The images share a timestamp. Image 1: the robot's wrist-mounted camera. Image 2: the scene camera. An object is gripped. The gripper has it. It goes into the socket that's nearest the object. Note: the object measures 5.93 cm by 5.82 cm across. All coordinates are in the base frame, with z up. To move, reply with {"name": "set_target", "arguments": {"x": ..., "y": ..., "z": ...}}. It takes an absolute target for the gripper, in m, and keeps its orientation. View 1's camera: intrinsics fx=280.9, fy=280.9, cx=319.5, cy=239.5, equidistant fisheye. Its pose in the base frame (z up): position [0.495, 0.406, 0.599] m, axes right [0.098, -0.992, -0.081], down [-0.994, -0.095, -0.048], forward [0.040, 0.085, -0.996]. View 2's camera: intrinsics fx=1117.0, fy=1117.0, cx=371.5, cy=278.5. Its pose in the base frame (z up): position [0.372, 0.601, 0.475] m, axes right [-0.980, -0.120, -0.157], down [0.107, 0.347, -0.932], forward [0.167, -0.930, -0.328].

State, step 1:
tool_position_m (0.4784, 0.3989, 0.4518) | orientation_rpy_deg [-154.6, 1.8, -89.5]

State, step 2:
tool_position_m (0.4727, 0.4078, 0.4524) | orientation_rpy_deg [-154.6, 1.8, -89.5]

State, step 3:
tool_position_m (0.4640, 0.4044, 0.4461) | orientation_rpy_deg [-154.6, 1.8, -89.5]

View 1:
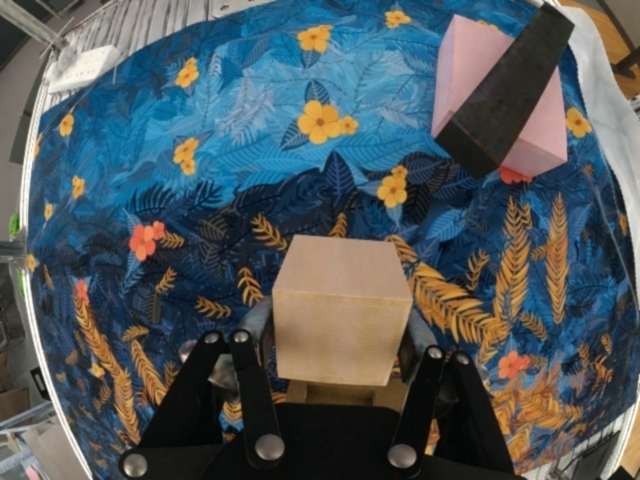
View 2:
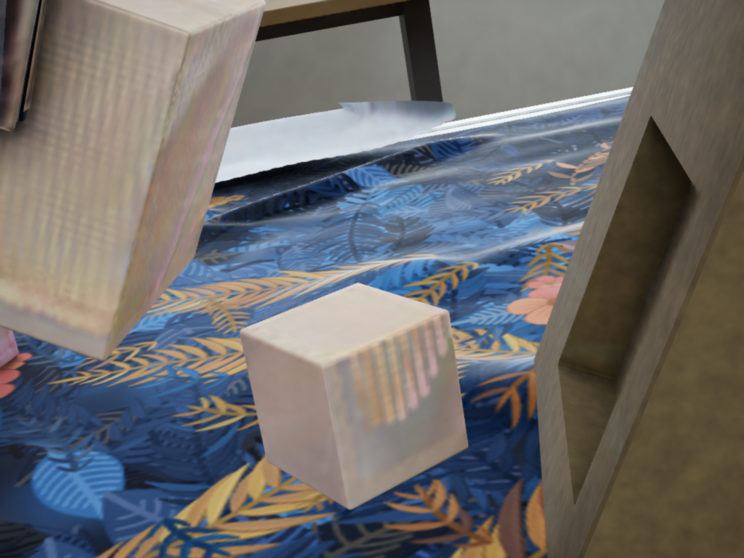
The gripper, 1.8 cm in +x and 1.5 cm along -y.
{"name": "set_target", "arguments": {"x": 0.4820, "y": 0.3894, "z": 0.4461}}
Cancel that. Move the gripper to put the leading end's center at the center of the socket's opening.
{"name": "set_target", "arguments": {"x": 0.3891, "y": 0.3935, "z": 0.4077}}
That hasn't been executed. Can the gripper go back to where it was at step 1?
{"name": "set_target", "arguments": {"x": 0.4784, "y": 0.3989, "z": 0.4518}}
